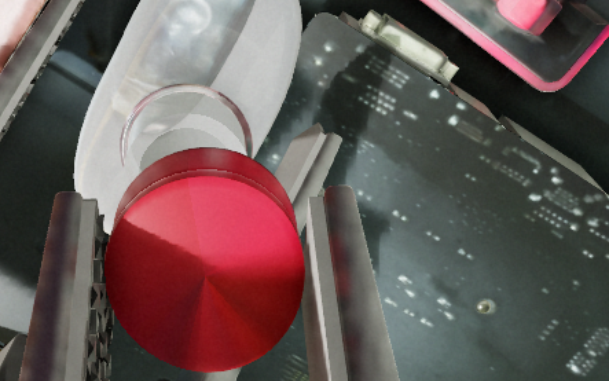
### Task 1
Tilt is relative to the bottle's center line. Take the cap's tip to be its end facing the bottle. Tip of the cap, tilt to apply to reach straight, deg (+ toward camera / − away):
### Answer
5°

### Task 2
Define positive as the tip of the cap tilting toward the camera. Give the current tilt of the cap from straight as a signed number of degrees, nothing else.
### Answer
-5

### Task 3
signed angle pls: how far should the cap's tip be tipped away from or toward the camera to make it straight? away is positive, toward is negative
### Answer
-5°

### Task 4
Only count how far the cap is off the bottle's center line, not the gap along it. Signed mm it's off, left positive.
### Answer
-3 mm

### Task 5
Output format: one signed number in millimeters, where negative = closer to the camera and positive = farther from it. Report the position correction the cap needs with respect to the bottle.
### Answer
1

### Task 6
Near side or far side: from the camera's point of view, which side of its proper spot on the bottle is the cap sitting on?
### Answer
Near side
